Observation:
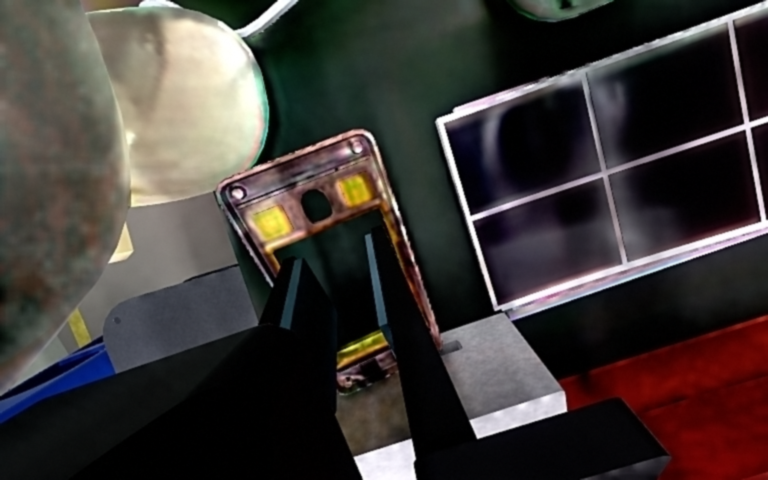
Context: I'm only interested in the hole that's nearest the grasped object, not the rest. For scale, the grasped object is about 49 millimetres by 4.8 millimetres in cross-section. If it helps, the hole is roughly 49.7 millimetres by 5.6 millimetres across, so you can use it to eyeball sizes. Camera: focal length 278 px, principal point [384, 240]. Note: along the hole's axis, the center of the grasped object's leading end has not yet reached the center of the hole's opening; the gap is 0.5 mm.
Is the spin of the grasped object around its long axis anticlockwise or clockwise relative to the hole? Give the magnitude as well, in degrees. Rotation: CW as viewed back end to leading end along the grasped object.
8 degrees anticlockwise
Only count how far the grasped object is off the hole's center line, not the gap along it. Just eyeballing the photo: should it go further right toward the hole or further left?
It should go further right.
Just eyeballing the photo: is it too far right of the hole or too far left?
It's too far left.
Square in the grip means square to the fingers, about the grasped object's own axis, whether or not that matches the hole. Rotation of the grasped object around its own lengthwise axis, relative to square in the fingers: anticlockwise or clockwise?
anticlockwise
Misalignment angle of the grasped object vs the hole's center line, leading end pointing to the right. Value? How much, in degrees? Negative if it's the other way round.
0
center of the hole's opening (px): [406, 362]
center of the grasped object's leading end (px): [392, 370]
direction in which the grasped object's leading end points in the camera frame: [0.32, 0.86, 0.41]
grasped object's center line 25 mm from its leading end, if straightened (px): [372, 328]
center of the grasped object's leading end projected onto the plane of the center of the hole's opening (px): [392, 370]
